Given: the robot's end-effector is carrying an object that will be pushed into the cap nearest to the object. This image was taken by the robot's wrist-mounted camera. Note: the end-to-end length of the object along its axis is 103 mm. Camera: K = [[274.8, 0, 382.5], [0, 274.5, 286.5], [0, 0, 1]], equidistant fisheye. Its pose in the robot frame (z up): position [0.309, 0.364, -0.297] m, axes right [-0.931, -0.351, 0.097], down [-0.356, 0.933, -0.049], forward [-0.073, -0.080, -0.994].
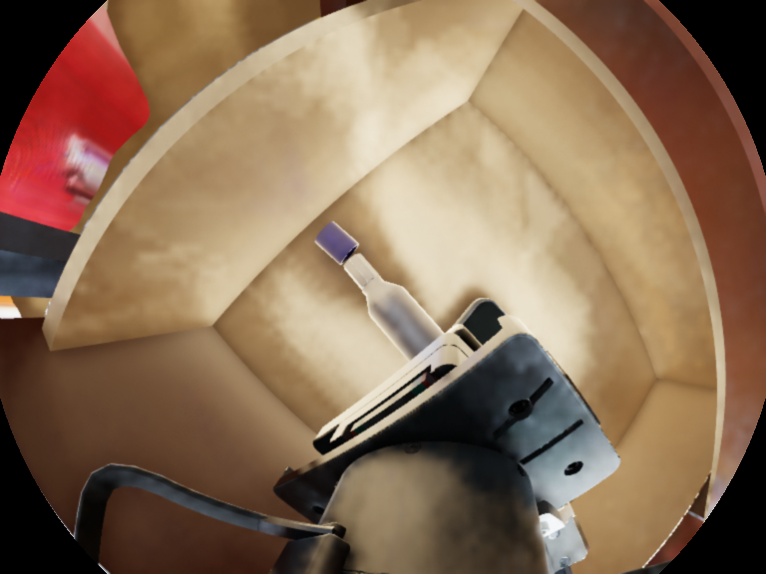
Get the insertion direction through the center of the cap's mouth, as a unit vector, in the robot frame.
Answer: [0.94, -0.35, 0.00]
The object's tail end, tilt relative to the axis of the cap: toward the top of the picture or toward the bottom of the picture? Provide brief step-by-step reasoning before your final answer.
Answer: Leading end at [352, 261]
50 mm back along its center line: [406, 323]
If it were straight, that would be at [413, 314]
The difference has a component of 10.3 px toward the bottom of the picture
At about 1.67 px/mm, that's 10.3 / 1.67 = 6.2 mm
Its tail end leans asin(6.2 / 50) = 7° that way, so its leading end points toward the top of the picture
Answer: down
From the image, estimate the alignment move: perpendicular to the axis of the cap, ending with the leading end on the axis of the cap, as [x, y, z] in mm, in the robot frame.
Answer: [-0.9, -2.5, -5.0]
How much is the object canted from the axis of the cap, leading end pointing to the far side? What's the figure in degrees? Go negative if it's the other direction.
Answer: 15
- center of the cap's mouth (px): [349, 254]
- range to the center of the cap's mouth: 17.5 cm
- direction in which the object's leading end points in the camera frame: [-0.64, -0.73, 0.22]
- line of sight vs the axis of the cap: 83°
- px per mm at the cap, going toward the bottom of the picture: 1.6
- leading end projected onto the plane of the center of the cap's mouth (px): [346, 256]
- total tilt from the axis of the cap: 17°
